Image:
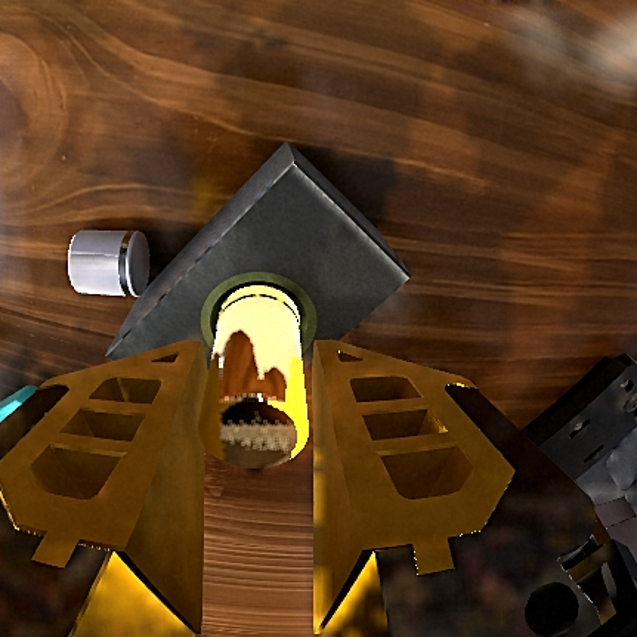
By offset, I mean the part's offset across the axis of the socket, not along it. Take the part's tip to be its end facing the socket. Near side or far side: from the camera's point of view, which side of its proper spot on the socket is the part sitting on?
Near side

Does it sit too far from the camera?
No.
